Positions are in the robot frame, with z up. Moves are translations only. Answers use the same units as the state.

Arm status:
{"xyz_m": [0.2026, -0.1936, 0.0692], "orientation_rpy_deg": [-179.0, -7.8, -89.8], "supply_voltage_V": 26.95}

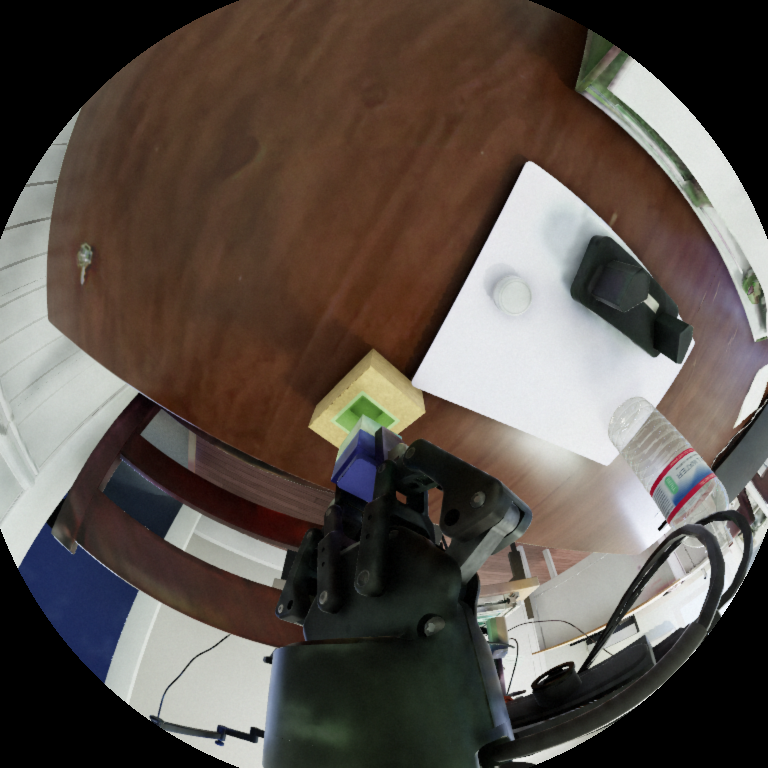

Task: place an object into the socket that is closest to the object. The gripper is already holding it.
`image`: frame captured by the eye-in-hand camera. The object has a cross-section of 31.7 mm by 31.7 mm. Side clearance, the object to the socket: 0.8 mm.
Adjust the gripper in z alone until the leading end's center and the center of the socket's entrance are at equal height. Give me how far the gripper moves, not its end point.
[0.0000, 0.0000, -0.0240]
